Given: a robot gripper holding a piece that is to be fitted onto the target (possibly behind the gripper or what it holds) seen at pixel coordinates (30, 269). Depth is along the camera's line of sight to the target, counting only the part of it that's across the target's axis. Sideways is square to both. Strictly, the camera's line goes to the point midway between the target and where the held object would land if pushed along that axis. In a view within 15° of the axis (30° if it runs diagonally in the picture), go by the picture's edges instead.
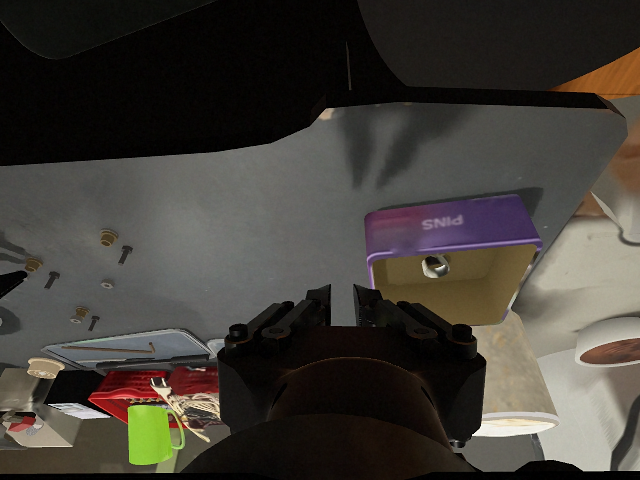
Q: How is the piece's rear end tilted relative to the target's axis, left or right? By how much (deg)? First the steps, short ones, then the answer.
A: Leading end at (23, 273)
10 mm back along its center line: (17, 281)
If it were straight, that would be at (18, 281)
The difference has a component of 0.4 px left
At about 1.25 px/mm, that's 0.4 / 1.25 = 0.3 mm
Its rear end leans asin(0.3 / 10) = 2° that way, so its leading end points right
=> left, 2°

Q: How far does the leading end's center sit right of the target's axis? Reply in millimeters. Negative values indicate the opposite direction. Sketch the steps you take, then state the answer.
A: Leading end at (23, 273), target at (30, 269)
Gap along the axis ≈ 2.8 mm
Pushed straight on, it lands at (25, 271)
Its miss has a component of 3.4 px left
Scale that way ≈ 1.22 px/mm
Offset = 3.4 / 1.22 = 2.8 mm
=> -2.8

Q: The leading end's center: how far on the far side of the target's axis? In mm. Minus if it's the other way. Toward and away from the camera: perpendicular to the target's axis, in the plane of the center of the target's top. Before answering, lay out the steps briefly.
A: Leading end at (23, 273), target at (30, 269)
Gap along the axis ≈ 2.8 mm
Pushed straight on, it lands at (25, 271)
Its miss has a component of 3.3 px farther from the camera
Scale that way ≈ 0.46 px/mm
Offset = 3.3 / 0.46 = 7.2 mm
=> 7.2

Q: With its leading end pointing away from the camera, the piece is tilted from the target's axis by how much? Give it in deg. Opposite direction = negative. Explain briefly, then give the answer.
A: If it were straight, the piece would be seen about 65° from end-on
It's seen about 69° from end-on
Its rear end leans 69 - 65 = 4° farther from the camera, so its leading end points closer to the camera
=> -4

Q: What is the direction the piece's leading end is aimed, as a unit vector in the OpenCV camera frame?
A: [0.09, -0.78, 0.61]
